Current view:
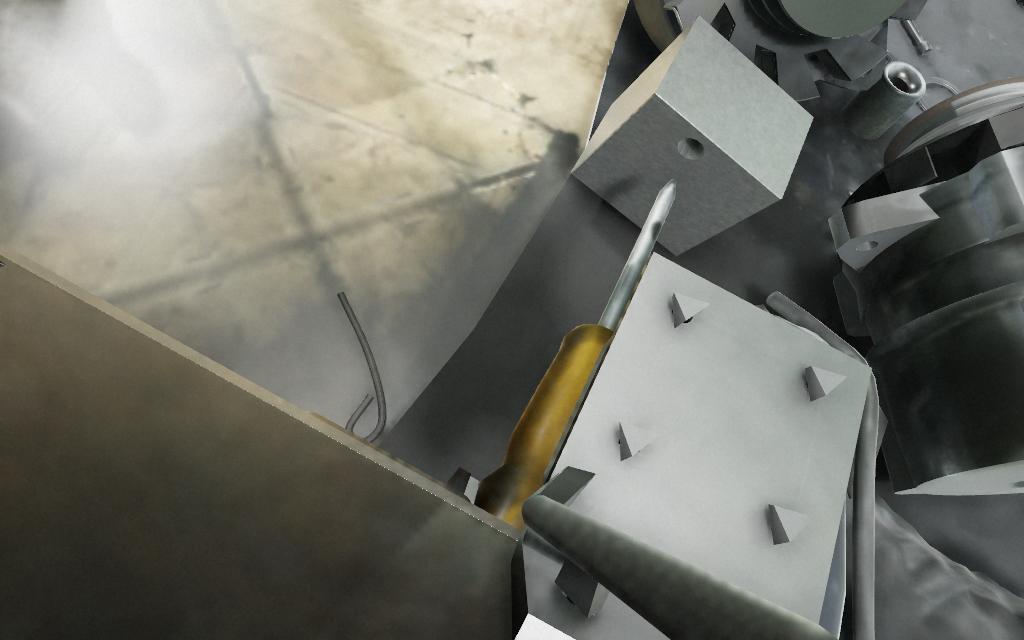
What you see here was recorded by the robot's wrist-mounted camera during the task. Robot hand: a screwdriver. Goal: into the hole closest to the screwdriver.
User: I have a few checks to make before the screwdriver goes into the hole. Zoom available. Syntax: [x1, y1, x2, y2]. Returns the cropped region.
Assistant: [570, 60, 750, 240]
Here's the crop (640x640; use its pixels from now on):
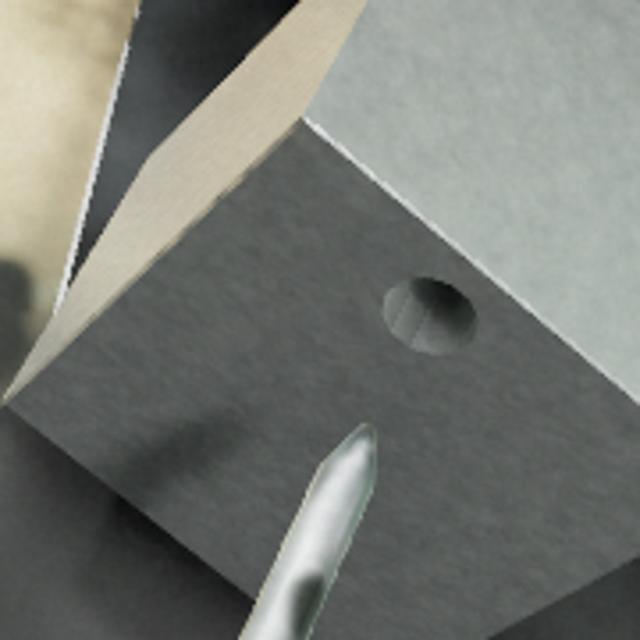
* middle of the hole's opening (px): x=429, y=316
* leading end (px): x=367, y=430
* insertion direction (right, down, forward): [0.45, -0.78, 0.43]
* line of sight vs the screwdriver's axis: 39 deg
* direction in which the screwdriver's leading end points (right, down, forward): [0.41, -0.72, 0.56]
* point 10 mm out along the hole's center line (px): x=400, y=375
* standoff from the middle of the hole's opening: 21.3 mm
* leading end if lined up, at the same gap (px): x=365, y=445
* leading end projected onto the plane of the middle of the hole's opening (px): x=432, y=301
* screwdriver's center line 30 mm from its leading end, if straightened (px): x=268, y=628
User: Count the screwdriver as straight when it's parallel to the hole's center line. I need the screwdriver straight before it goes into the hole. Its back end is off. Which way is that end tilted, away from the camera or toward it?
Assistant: Toward the camera.
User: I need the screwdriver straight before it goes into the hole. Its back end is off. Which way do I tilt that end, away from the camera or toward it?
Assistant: Away from the camera.
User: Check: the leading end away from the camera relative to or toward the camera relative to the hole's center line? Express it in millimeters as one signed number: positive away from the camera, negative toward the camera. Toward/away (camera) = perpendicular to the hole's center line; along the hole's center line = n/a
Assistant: -2.2
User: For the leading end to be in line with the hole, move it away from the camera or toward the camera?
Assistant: away
